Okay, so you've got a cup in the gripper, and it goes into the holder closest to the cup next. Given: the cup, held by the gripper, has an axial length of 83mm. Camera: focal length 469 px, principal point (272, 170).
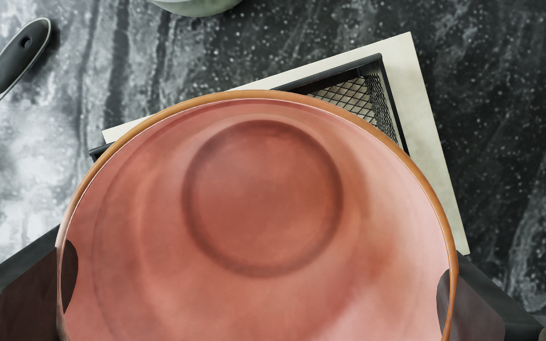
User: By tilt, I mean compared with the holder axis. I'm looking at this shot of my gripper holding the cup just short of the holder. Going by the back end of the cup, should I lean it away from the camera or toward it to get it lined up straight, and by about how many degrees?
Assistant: Away from the camera, 3°
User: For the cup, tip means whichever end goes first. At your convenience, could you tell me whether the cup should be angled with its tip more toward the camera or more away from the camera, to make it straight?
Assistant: Toward
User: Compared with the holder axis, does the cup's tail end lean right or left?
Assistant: right
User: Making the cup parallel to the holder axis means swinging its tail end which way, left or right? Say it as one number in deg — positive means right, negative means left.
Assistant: -4
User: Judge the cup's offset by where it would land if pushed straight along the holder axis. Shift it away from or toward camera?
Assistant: Away
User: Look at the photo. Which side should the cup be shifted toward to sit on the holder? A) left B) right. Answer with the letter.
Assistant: B
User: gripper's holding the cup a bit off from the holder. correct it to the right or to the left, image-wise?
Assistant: to the right
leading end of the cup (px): (262, 199)
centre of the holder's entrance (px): (271, 230)
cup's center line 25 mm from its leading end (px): (260, 217)
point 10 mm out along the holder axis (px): (269, 238)
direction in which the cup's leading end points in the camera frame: [0.00, -0.15, 0.99]
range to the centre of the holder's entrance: 17.5 cm
